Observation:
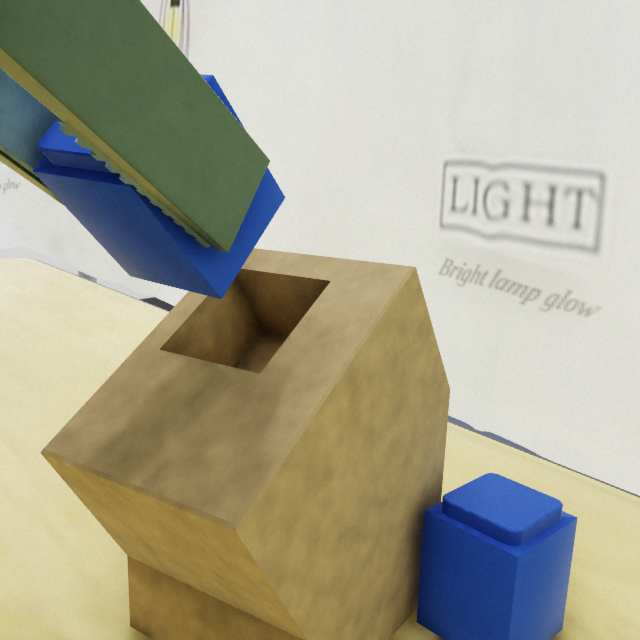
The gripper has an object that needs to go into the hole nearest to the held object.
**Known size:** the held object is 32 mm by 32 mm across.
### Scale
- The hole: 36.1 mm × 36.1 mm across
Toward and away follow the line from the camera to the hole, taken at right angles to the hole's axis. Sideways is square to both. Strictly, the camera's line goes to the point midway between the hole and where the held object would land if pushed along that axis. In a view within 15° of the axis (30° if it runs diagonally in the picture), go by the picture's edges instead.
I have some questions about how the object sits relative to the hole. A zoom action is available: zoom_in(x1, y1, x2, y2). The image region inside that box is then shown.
zoom_in(50, 90, 390, 430)
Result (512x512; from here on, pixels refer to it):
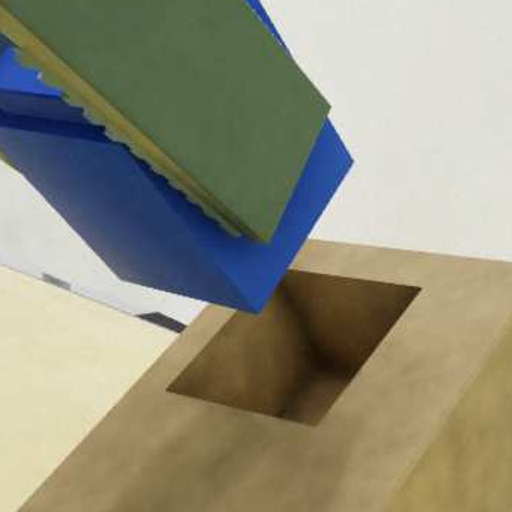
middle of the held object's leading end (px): (236, 222)
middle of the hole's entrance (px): (293, 339)
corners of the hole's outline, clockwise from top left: (275, 267), (423, 287), (315, 427), (164, 391)
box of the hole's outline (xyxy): [164, 267, 423, 427]
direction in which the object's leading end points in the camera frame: [0.36, 0.55, 0.75]
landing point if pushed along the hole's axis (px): (293, 338)
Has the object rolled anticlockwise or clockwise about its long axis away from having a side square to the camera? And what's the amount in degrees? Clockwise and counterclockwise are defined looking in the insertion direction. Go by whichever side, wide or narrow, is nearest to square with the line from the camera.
anticlockwise, 30 degrees
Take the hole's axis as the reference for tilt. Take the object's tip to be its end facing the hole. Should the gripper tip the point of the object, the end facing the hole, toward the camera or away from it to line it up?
Toward the camera
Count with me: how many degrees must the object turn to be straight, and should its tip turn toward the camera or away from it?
10 degrees, toward the camera.
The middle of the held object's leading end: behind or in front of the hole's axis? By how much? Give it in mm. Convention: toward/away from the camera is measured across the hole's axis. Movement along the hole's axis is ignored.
0 mm
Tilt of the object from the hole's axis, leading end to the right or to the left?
right
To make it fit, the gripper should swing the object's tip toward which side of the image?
Left
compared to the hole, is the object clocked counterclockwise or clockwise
clockwise
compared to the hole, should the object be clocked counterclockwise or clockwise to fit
counterclockwise
